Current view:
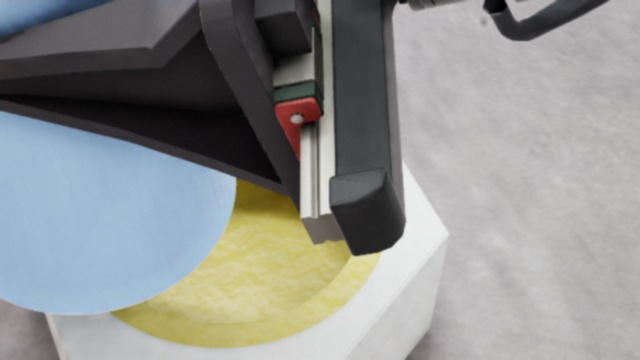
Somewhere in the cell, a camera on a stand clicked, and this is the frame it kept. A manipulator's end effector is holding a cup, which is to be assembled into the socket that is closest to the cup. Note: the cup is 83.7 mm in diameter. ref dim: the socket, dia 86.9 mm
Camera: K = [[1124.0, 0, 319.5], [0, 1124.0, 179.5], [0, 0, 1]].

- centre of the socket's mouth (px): (226, 208)
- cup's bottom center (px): (92, 190)
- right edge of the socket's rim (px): (359, 193)
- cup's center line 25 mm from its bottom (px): (77, 136)
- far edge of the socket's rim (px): (211, 110)
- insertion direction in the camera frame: [-0.04, 0.64, 0.77]
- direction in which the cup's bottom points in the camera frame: [-0.01, 0.60, 0.80]
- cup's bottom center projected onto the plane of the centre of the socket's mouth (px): (103, 250)
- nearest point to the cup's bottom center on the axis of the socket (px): (224, 148)
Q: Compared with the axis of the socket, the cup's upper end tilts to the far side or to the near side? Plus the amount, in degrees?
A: 3° to the near side
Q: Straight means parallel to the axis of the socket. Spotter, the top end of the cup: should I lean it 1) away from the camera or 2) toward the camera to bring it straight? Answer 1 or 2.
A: 1
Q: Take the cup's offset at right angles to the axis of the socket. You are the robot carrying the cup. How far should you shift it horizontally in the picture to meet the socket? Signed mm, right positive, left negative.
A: +40 mm
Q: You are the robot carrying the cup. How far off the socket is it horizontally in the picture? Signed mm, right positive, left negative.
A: -40 mm
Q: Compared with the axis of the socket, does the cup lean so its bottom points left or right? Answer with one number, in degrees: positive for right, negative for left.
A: +2
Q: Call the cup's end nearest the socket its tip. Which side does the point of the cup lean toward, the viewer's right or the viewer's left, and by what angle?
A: The viewer's right, 2°
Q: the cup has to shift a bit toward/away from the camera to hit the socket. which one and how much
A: away, 11 mm
